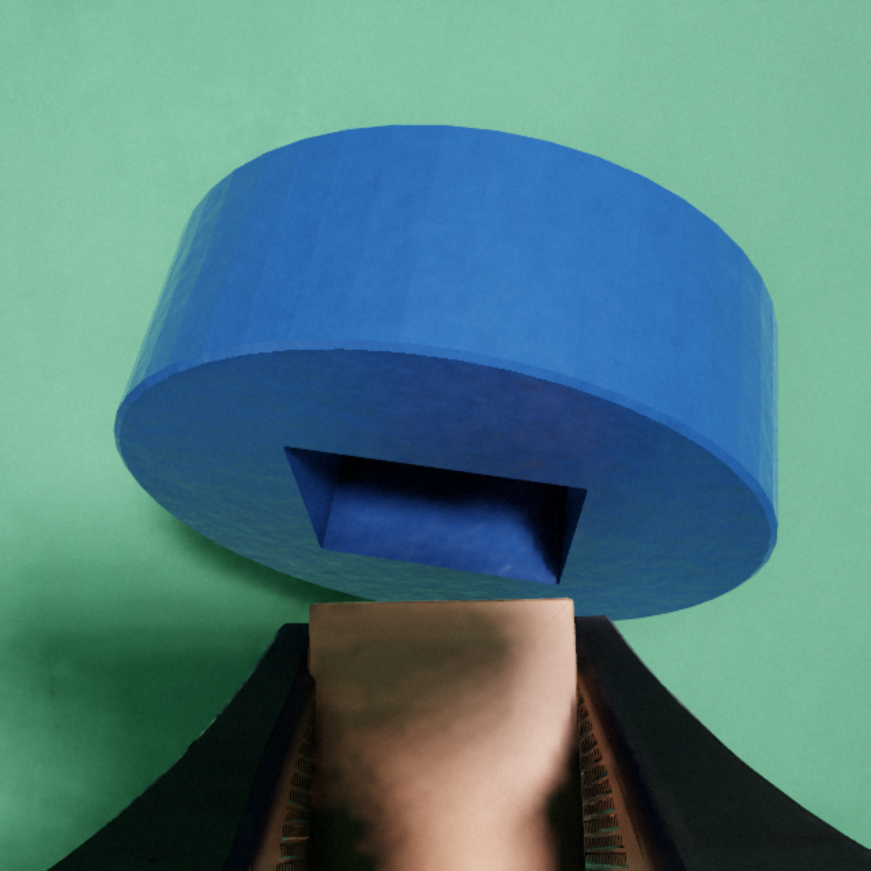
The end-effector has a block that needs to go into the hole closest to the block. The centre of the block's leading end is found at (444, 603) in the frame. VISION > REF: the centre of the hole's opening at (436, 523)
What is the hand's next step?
Swing the block's back end 11 degrees left and 15 degrees toward the camera, pivoting on its leading end. Shift the block 2.9 mm left. Then guide it straight in.

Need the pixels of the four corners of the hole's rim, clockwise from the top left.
(282, 446), (588, 489), (558, 584), (321, 548)

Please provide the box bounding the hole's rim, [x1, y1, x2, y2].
[282, 446, 588, 584]

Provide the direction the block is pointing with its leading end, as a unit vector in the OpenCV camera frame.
[-0.02, -0.98, 0.20]

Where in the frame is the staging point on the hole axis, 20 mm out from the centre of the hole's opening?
(409, 670)

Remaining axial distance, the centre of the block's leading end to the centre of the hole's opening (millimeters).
10.3 mm

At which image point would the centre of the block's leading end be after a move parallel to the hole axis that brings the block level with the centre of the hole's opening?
(456, 531)

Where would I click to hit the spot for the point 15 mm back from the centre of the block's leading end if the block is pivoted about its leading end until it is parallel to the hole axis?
(424, 719)

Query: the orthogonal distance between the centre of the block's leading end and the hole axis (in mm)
3.3 mm
